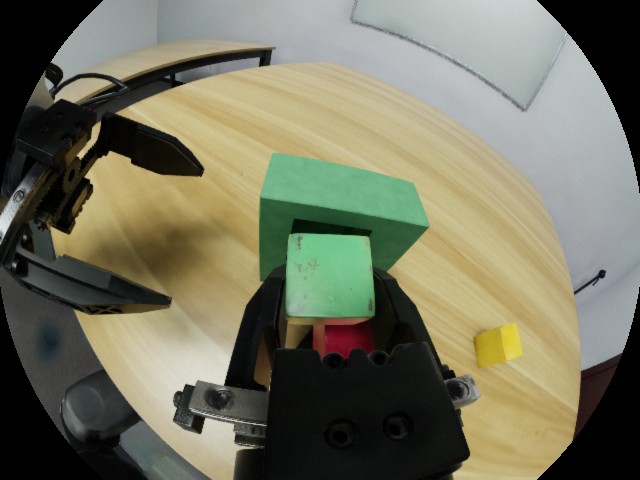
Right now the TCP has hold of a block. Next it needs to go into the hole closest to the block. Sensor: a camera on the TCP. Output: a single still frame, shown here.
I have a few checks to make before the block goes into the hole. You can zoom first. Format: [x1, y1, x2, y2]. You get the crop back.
[230, 130, 450, 350]
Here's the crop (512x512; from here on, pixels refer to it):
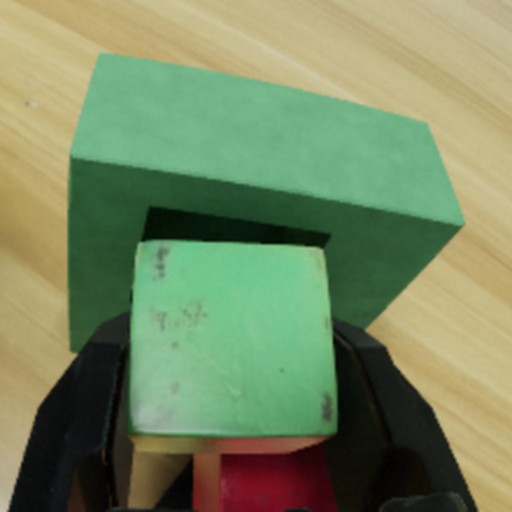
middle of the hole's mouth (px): (222, 272)
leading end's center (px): (222, 279)
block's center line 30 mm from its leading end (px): (223, 404)
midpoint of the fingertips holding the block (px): (222, 334)
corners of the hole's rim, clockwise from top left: (148, 205), (334, 234), (275, 320), (129, 302)
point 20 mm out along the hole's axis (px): (222, 341)
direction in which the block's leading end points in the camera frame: [0.00, -0.90, 0.44]
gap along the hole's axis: 8 mm
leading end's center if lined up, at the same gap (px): (222, 297)
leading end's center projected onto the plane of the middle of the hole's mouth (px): (222, 253)
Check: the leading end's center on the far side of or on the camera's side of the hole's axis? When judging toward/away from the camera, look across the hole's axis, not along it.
camera's side
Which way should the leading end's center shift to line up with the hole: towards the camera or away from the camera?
away
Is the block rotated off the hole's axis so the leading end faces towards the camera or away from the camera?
towards
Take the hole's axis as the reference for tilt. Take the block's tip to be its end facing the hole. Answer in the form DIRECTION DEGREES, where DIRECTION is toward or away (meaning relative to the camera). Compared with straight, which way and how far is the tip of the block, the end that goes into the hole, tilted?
toward 9
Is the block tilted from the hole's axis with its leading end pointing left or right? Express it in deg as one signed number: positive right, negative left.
0
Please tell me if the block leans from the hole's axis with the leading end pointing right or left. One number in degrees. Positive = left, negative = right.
0
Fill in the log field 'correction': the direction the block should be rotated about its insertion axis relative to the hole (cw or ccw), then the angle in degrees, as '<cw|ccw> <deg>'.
cw 8
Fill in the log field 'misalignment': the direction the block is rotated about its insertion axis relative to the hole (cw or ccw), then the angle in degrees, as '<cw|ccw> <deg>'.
ccw 8
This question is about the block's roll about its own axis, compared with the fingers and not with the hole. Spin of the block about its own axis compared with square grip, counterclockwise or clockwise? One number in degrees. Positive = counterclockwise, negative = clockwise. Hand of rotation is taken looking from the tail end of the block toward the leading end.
-2
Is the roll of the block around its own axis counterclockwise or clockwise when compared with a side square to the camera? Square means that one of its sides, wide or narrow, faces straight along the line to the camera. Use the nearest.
clockwise
